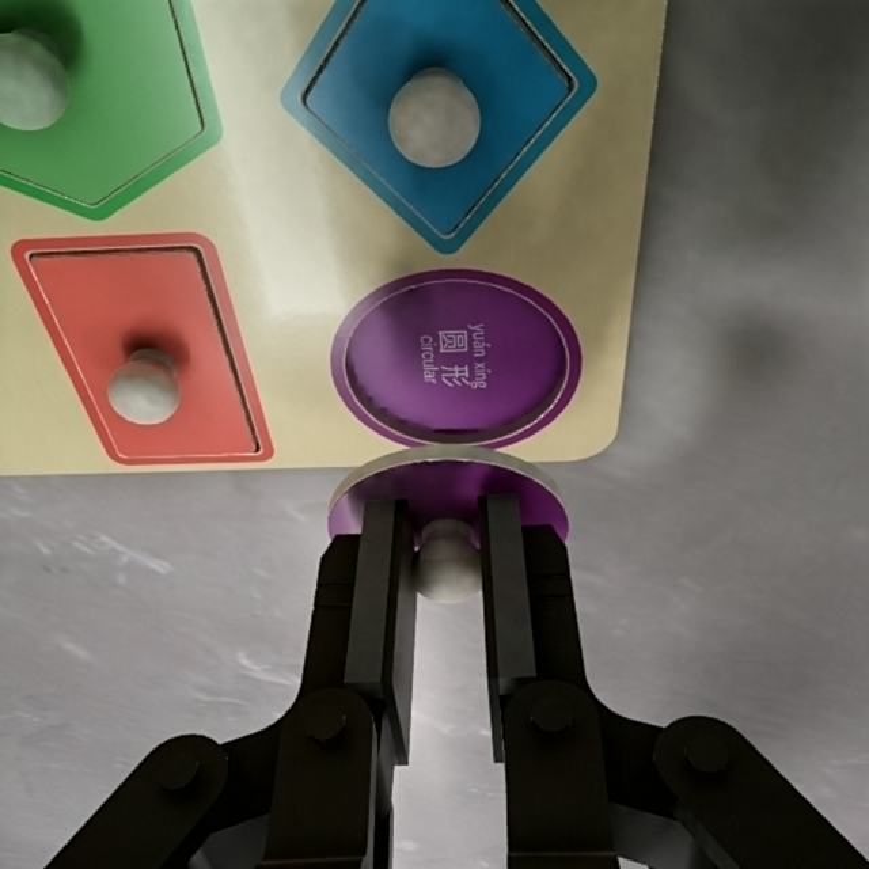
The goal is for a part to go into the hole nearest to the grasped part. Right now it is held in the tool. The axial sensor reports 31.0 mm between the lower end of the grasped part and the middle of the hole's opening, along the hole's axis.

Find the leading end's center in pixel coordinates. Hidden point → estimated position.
[448, 517]
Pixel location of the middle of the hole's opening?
[455, 370]
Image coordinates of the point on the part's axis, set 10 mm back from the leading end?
[448, 566]
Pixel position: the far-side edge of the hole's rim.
[454, 445]
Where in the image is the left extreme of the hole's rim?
[344, 369]
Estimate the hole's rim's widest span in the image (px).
220 px
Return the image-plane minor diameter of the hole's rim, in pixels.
160 px
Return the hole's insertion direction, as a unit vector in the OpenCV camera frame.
[0.02, -0.73, 0.68]
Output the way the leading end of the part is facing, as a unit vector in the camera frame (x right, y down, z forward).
[0.01, -0.78, 0.63]
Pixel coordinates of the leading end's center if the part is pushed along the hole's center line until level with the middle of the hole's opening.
[450, 395]
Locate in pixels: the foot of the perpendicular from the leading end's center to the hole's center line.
[454, 493]
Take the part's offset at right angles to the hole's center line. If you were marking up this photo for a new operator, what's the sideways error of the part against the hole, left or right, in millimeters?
Left, 1.1 mm
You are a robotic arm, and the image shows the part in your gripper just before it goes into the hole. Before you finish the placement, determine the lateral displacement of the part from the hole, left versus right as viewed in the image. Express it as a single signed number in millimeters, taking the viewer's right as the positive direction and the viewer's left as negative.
-1.1 mm
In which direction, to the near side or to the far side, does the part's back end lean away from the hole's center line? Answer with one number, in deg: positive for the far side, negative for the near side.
4
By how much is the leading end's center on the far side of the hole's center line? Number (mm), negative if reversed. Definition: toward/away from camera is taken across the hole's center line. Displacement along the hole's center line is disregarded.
6.8
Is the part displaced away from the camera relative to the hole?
Yes
